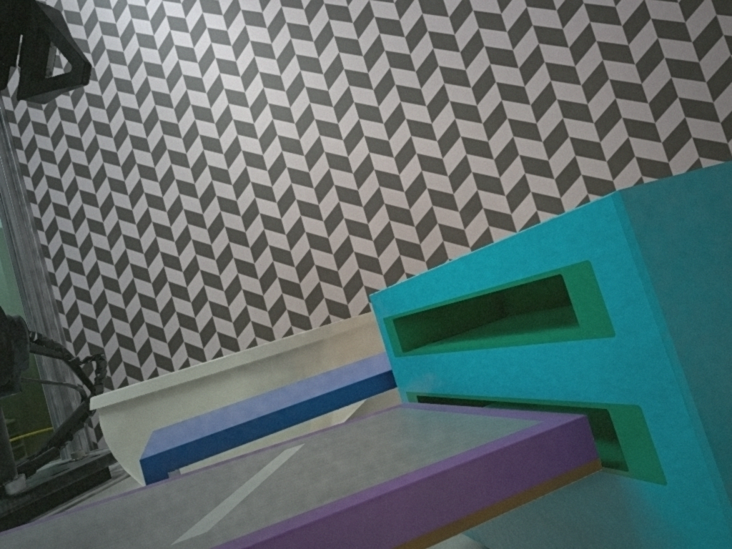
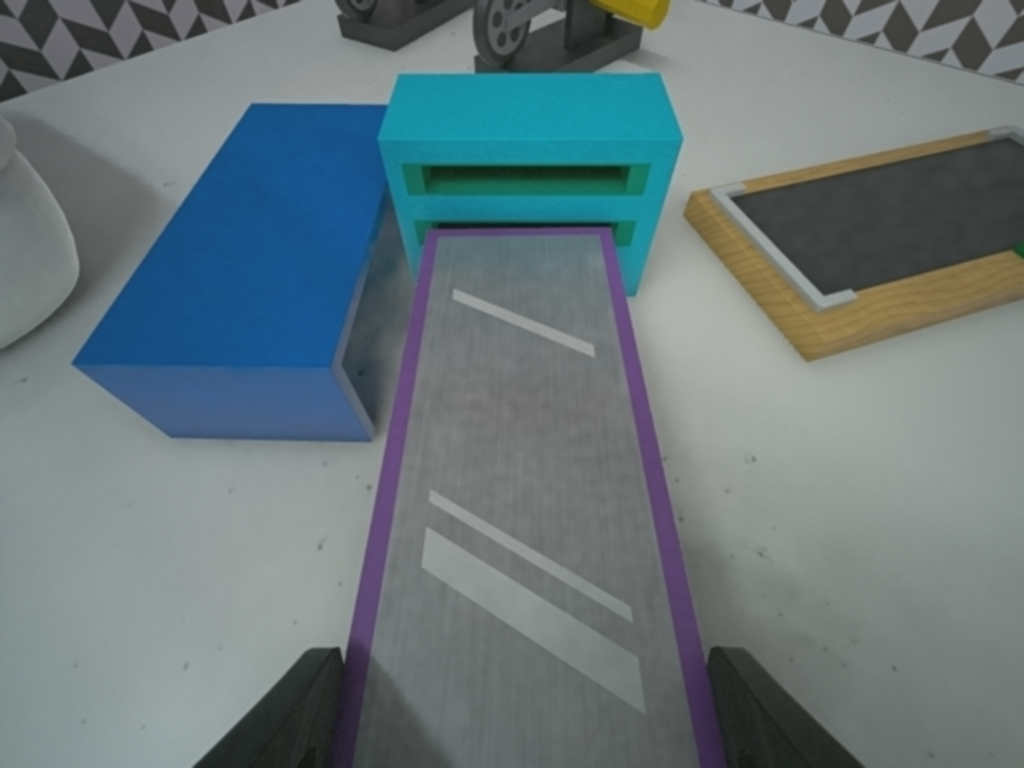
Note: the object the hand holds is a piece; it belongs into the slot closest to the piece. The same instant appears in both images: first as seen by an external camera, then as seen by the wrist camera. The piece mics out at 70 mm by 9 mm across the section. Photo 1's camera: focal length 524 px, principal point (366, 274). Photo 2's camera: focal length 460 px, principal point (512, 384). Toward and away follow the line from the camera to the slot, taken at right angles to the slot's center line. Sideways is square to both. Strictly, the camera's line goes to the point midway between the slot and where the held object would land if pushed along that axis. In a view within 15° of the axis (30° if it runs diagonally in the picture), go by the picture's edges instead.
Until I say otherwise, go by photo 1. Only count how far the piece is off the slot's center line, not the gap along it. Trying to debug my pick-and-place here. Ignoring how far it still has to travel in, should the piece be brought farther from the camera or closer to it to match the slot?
Closer

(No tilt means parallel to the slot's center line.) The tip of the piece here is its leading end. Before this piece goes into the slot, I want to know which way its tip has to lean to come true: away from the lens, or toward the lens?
Toward the lens

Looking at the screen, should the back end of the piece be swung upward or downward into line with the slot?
downward

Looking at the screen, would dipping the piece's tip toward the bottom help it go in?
No
